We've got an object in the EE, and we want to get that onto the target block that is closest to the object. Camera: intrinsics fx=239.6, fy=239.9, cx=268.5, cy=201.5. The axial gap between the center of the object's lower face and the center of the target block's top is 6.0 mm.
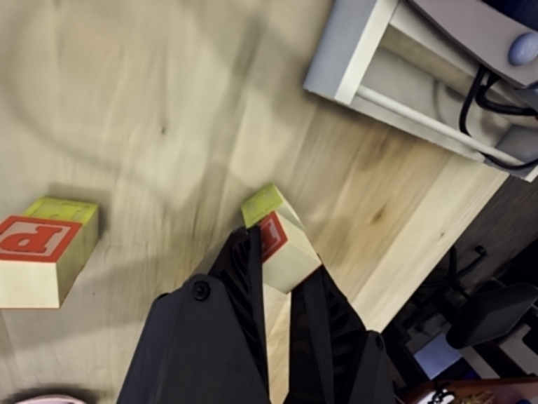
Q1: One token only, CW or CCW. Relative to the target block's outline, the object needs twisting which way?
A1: CW

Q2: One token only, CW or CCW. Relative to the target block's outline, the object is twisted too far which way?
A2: CCW

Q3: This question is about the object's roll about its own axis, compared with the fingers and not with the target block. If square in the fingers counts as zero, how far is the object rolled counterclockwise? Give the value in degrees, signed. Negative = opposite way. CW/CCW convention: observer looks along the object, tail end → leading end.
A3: -8

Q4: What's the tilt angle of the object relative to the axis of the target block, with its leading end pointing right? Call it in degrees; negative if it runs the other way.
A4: 1

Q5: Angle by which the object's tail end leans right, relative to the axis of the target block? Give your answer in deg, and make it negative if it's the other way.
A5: -1
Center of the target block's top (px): (277, 229)
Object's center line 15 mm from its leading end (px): (280, 252)
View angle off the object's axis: 41 deg
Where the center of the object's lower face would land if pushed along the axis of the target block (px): (271, 231)
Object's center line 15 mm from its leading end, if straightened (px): (280, 252)
